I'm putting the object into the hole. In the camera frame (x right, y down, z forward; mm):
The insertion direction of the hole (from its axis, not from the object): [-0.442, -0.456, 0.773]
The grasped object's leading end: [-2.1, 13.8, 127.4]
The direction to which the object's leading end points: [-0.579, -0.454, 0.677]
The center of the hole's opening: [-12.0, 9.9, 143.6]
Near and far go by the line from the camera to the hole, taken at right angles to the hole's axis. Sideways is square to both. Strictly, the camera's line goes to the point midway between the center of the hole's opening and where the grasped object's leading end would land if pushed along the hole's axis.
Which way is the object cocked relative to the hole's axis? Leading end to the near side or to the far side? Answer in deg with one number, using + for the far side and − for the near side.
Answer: -7

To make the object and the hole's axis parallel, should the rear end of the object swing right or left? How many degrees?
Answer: Left, 7°

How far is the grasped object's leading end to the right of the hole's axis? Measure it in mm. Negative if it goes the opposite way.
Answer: 4.0

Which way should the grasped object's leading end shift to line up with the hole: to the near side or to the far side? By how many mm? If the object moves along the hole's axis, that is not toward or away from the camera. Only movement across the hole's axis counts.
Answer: Far side, 3.4 mm
